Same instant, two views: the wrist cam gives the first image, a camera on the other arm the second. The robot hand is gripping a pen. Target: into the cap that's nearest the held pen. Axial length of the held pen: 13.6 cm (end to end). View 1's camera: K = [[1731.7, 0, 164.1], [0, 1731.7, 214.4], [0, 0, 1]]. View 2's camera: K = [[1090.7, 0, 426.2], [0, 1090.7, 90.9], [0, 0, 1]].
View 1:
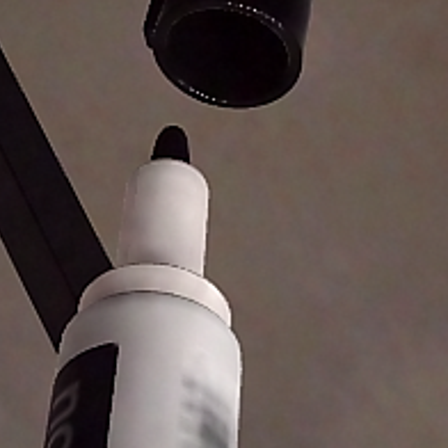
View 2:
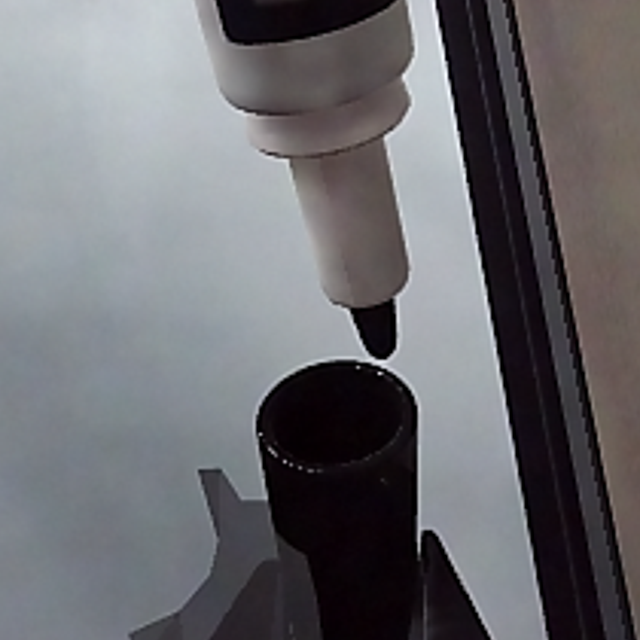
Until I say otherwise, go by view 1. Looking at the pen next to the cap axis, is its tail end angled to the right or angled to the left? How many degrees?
Right, 6.2°

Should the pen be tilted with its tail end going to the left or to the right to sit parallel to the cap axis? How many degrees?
Left, 6.2°

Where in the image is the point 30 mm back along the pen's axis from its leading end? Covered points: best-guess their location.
[147, 382]

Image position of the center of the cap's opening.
[225, 57]

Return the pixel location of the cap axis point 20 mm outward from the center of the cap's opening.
[185, 221]

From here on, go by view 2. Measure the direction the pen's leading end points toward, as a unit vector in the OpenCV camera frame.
[0.17, 0.90, 0.40]

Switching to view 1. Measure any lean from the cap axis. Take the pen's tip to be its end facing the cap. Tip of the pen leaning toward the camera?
No

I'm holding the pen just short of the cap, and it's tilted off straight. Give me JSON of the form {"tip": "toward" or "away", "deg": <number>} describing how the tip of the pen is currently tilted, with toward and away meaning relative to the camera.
{"tip": "away", "deg": 6.5}

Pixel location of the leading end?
[173, 129]

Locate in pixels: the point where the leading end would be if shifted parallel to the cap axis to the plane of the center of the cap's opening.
[188, 74]

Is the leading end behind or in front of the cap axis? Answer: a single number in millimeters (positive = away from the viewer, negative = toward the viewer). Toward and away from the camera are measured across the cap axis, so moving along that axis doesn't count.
3.5

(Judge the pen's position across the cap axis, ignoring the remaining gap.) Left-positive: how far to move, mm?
-3.0 mm

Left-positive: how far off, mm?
3.0 mm

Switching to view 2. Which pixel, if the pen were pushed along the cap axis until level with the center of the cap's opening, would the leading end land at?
[387, 421]

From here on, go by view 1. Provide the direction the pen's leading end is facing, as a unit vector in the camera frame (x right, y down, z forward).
[0.07, -0.71, 0.70]

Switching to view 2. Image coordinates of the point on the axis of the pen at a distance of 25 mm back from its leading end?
[322, 89]

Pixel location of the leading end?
[384, 356]

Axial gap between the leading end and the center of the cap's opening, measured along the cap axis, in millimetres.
7.2 mm

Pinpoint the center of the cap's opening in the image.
[336, 412]

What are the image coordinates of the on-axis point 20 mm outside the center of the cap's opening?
[322, 222]
